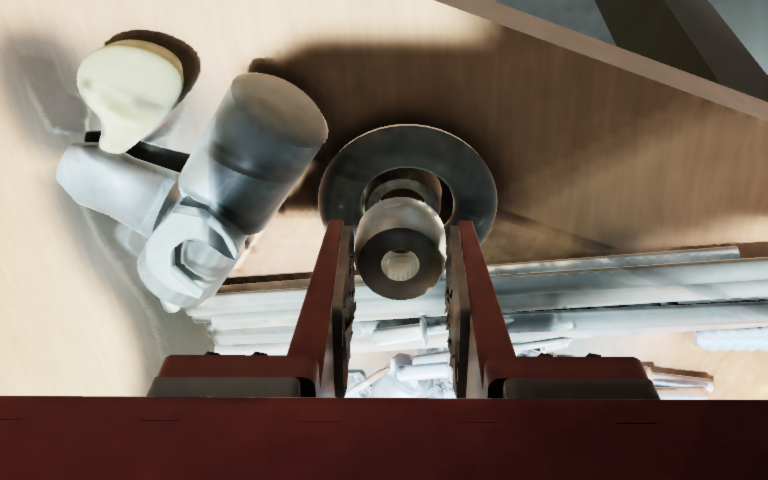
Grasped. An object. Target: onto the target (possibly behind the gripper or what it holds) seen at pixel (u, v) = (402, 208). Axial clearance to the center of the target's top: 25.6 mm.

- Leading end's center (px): x=400, y=236
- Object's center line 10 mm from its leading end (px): x=400, y=256
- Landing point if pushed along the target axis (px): x=402, y=182
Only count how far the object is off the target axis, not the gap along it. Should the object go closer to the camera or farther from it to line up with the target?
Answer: Farther
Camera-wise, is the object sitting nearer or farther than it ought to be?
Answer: nearer
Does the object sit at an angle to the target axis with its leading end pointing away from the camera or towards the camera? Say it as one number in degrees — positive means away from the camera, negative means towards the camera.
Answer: 7
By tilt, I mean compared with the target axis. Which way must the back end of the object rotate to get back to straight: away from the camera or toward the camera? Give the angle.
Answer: Away from the camera, 7°
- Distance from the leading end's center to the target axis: 9 mm
